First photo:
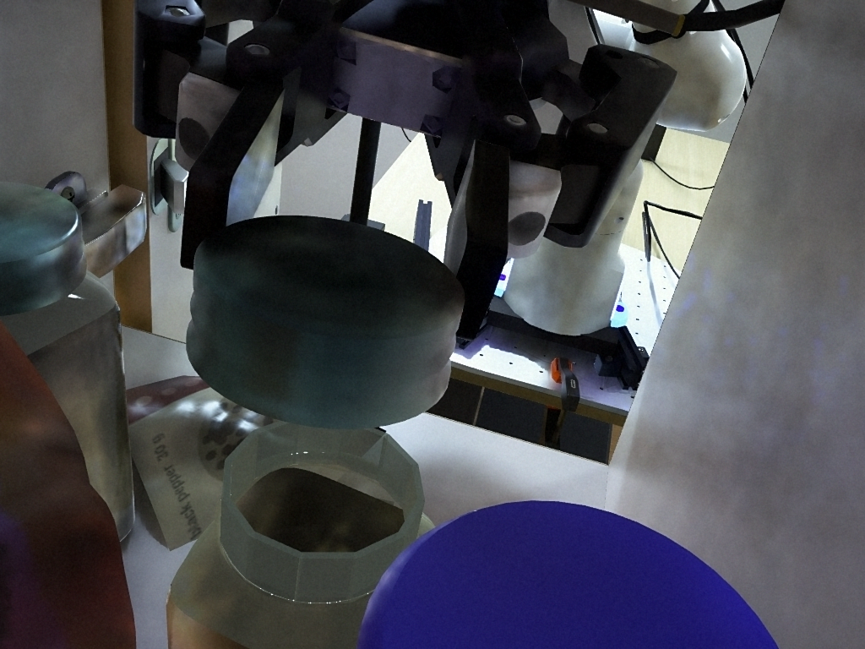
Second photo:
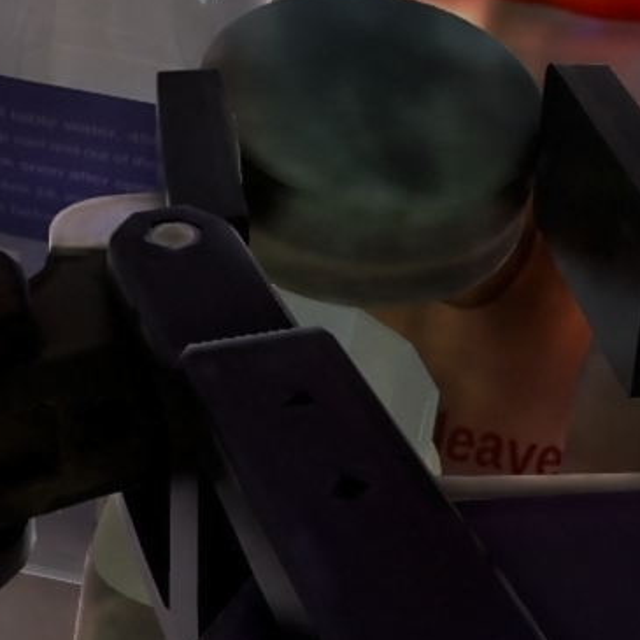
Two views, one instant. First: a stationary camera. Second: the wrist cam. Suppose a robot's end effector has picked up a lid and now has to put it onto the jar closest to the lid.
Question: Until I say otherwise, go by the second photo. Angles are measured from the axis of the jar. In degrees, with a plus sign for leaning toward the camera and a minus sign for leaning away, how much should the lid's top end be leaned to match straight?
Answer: -7°

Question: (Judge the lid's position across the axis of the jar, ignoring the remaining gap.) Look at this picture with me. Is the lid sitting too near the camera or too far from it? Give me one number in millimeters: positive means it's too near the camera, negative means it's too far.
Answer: -3 mm

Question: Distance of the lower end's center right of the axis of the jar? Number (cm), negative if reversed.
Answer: 0.2

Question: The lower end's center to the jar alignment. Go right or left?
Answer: left
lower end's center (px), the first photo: (322, 352)
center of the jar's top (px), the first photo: (325, 480)
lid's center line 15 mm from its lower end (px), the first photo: (335, 272)
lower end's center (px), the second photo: (353, 182)
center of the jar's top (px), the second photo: (299, 381)
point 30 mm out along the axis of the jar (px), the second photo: (330, 204)
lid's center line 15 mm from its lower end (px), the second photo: (369, 91)
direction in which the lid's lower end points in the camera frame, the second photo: [-0.07, 0.83, 0.56]
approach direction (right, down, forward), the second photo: [-0.10, 0.88, 0.46]
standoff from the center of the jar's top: 3.2 cm
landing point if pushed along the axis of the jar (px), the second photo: (319, 368)
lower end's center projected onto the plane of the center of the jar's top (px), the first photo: (306, 487)

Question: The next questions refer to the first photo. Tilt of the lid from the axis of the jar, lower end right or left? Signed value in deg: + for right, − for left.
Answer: -3

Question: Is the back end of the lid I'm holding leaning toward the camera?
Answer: No.

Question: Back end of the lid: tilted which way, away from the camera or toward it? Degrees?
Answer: Away from the camera, 6°
